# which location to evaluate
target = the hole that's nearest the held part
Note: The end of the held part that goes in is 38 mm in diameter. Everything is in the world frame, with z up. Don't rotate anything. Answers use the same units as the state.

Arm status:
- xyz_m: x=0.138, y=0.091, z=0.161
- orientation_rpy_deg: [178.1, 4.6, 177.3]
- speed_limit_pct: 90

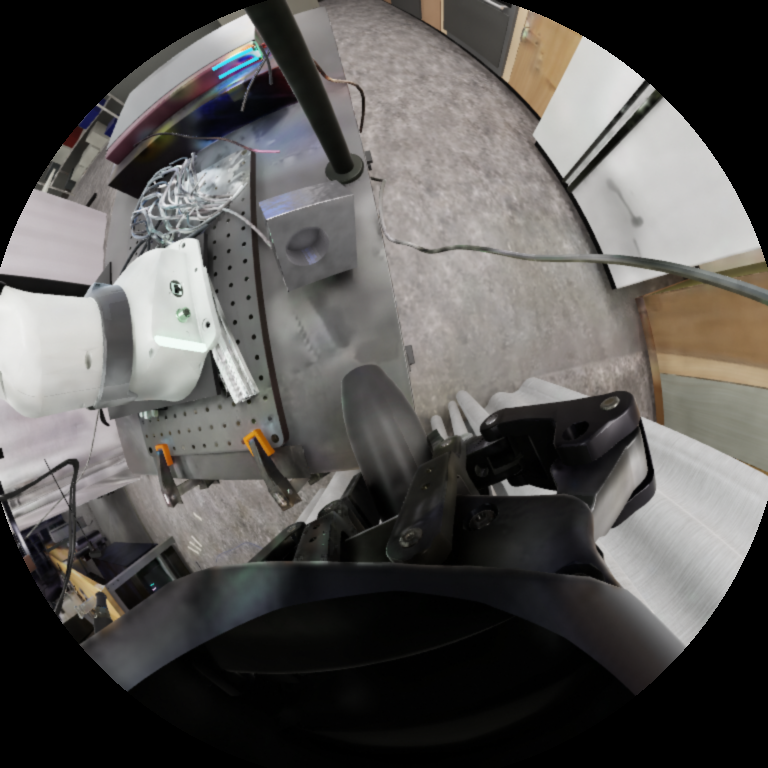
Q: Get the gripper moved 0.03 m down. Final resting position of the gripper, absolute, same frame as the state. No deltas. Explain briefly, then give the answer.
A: Now at x=0.138, y=0.091, z=0.161
Move by x=0.000, y=0.000, z=-0.030
x: 0.138 + 0.000 = 0.138
y: 0.091 + 0.000 = 0.091
z: 0.161 - 0.030 = 0.131
Answer: x=0.138, y=0.091, z=0.131
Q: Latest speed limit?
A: 90%
